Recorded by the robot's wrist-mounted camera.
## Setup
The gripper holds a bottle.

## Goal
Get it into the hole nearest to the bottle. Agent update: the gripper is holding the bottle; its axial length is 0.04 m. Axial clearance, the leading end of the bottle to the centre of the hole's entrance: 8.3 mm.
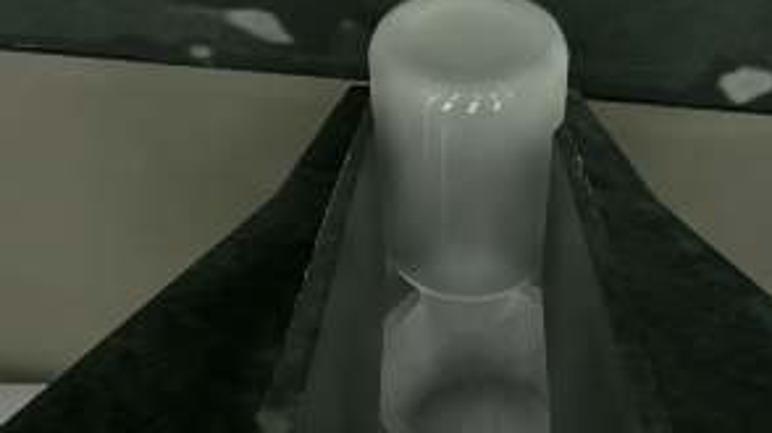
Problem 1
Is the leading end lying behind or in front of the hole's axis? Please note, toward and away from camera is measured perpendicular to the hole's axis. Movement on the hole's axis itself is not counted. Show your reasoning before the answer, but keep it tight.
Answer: Leading end at (467, 292), hole at (480, 366)
Gap along the axis ≈ 8.3 mm
Pushed straight in, it lands at (468, 329)
Its miss has a component of 36.5 px away from the viewer
Scale that way ≈ 7.23 px/mm
Offset = 36.5 / 7.23 = 5.0 mm
Answer: Behind

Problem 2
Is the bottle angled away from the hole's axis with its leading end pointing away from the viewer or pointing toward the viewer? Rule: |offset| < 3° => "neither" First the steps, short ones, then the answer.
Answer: If it were straight, the bottle would be seen about 33° from end-on
It's seen about 40° from end-on
Its back end leans 40 - 33 = 7° away from the viewer, so its leading end points toward the viewer
Answer: Toward

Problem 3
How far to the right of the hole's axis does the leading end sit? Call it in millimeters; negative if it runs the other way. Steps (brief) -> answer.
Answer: Leading end at (467, 292), hole at (480, 366)
Gap along the axis ≈ 8.3 mm
Pushed straight in, it lands at (468, 329)
Its miss has a component of 11.7 px to the left
Scale that way ≈ 7.82 px/mm
Offset = 11.7 / 7.82 = 1.5 mm
Answer: -1.5
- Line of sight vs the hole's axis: 29°
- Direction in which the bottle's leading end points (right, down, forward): [0.02, 0.85, 0.53]
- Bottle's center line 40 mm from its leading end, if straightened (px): (464, 61)
